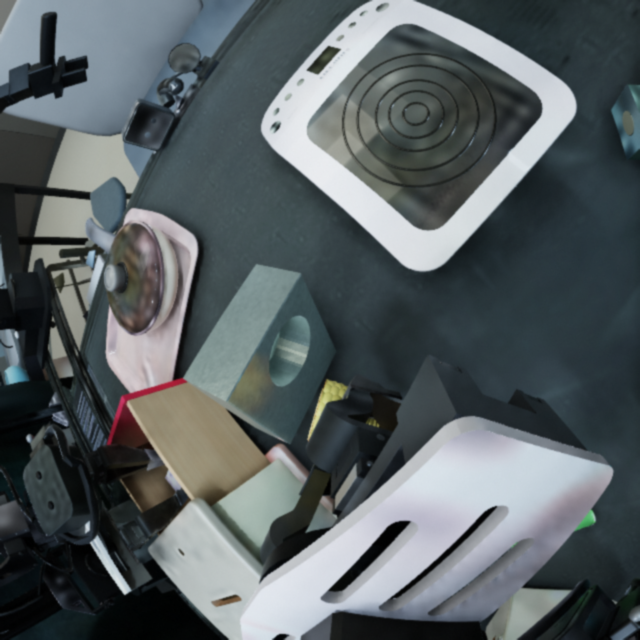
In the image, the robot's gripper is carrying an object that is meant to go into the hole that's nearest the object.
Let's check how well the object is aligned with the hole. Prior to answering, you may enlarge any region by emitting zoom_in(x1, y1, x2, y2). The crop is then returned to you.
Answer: zoom_in(170, 270, 410, 510)
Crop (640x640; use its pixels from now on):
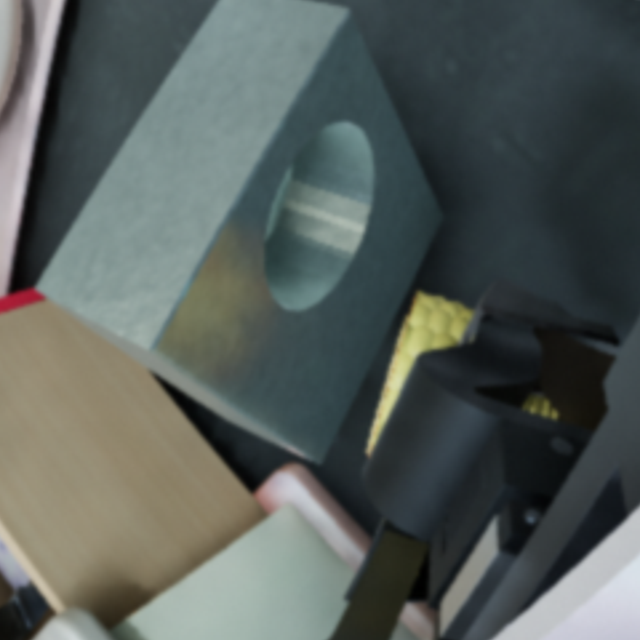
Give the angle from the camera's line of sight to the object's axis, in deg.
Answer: 89
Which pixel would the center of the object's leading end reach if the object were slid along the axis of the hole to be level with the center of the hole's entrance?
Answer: [277, 338]
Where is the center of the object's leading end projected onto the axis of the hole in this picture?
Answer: [434, 255]
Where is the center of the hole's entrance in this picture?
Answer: [323, 217]
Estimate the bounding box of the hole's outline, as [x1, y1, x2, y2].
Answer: [264, 122, 374, 310]
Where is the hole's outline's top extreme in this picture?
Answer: [358, 127]
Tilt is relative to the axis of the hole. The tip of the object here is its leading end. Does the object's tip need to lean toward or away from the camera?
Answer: It needs to lean away from the camera.
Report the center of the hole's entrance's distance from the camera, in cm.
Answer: 18.3 cm
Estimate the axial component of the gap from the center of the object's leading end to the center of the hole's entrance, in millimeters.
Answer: 26
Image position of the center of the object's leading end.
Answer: [386, 384]
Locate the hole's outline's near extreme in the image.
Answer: [277, 192]
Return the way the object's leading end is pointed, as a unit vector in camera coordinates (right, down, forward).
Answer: [-0.96, -0.26, 0.08]
